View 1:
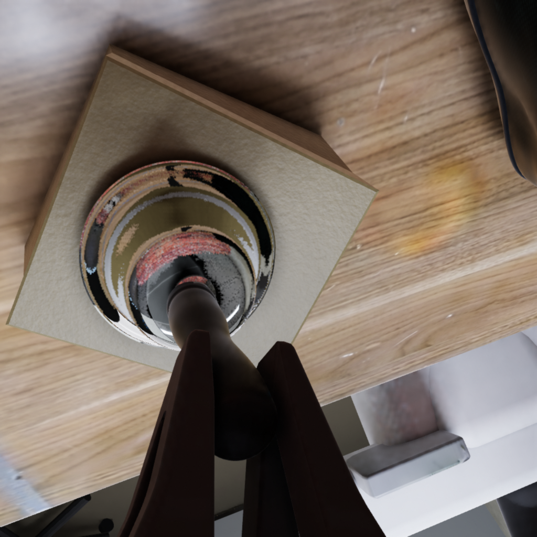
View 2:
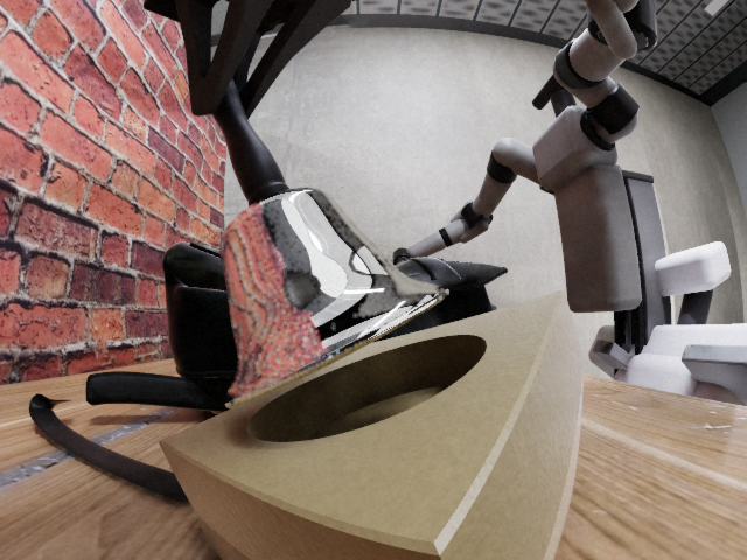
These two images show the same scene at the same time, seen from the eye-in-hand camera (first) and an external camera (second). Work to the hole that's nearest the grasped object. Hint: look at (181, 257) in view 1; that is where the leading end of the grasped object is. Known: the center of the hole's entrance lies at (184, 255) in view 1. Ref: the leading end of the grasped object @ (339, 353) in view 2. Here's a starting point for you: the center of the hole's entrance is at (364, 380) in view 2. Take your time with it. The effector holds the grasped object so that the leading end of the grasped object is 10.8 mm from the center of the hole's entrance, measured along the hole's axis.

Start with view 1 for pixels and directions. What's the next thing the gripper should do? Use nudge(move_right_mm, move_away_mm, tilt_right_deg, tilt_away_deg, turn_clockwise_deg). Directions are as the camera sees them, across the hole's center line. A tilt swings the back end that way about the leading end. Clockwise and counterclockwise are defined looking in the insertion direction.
nudge(1.4, 3.9, -3, 8, 0)
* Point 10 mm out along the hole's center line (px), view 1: (185, 265)
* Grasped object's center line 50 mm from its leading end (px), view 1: (193, 295)
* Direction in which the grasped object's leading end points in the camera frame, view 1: [-0.23, -0.26, 0.94]
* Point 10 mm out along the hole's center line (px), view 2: (353, 351)
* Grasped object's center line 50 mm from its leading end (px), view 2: (272, 216)
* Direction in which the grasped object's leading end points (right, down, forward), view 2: [0.47, 0.88, -0.11]
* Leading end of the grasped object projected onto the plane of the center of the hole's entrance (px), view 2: (352, 385)
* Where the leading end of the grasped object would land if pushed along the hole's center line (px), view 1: (179, 247)
